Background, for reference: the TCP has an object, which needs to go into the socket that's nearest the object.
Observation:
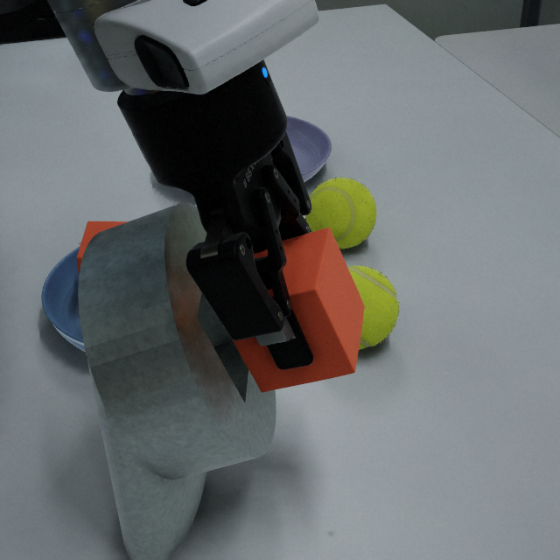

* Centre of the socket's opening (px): (226, 327)
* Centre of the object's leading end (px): (250, 321)
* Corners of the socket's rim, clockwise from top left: (209, 254), (252, 335), (245, 403), (196, 317)
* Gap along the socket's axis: 15 mm
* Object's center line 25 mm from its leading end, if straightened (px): (289, 309)
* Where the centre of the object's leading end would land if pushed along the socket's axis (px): (226, 328)

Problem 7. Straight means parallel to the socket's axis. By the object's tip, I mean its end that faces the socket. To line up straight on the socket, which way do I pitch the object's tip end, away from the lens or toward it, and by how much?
Toward the lens, 7°

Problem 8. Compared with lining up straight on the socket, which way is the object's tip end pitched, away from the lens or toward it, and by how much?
Away from the lens, 7°

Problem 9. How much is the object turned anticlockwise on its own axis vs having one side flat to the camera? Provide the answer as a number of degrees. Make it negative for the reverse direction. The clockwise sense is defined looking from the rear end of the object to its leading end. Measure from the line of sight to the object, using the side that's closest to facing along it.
+34
